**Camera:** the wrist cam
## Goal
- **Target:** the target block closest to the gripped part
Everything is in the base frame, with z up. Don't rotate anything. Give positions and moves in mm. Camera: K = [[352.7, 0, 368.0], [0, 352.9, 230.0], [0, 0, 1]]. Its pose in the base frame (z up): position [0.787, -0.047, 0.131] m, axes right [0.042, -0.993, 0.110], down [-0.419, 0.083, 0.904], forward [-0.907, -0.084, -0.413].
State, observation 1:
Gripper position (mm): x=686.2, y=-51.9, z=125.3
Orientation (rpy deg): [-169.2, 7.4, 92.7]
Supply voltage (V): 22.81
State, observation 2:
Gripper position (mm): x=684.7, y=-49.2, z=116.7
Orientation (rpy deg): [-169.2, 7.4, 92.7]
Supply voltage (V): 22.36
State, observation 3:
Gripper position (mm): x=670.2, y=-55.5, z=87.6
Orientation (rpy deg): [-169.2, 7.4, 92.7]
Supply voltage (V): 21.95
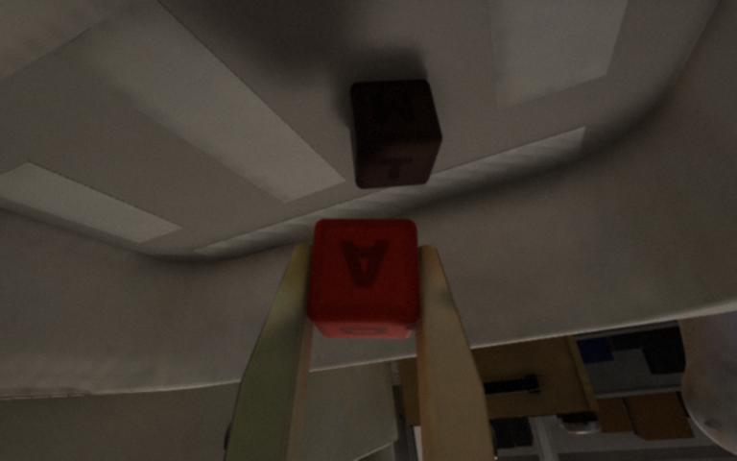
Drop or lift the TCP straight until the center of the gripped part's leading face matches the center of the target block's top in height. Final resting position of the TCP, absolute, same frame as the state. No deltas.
x=670.2, y=-55.5, z=55.9
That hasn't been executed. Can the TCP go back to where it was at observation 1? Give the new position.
x=686.2, y=-51.9, z=125.3
